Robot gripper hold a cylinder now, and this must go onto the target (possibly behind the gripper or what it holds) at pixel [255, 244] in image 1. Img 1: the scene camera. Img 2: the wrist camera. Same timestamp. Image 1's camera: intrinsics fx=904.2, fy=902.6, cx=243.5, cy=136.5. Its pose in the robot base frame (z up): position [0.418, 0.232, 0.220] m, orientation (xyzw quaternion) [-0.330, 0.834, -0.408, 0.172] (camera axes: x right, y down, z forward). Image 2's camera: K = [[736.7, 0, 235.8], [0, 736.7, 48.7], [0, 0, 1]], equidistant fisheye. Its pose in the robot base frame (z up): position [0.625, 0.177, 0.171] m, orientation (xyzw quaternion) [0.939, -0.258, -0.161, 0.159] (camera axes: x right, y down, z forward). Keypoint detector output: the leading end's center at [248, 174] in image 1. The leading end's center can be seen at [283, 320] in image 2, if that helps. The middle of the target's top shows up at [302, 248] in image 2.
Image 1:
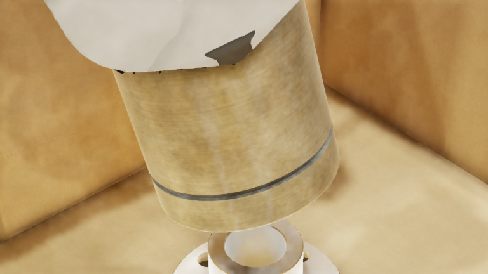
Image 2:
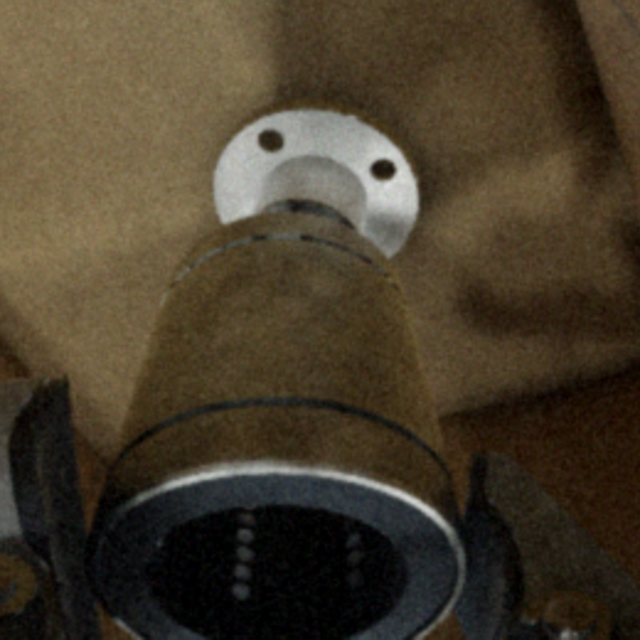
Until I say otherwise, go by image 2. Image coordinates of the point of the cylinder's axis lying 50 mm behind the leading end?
[279, 491]
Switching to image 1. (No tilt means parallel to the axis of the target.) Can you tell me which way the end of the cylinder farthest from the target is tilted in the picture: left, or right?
Left
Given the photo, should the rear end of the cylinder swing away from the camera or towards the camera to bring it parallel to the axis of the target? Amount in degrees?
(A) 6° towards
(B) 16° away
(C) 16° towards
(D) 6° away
A
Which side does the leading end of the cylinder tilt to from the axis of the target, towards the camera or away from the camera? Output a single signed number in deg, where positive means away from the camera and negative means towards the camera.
-6
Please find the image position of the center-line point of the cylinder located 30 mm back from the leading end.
[221, 81]
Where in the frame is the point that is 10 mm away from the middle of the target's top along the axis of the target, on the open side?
[255, 219]
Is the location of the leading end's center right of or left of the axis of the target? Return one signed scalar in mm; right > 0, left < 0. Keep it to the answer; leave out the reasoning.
-1.6
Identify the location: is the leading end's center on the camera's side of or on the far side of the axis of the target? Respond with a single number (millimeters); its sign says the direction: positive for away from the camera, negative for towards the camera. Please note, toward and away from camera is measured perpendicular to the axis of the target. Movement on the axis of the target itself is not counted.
-0.3
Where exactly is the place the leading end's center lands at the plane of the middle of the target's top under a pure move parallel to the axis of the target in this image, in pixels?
[250, 245]
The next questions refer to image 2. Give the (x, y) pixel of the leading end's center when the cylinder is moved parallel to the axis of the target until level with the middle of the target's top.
[303, 243]
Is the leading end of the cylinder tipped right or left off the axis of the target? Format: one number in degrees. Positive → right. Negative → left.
-7
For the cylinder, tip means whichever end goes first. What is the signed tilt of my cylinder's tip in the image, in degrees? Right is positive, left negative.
-7°
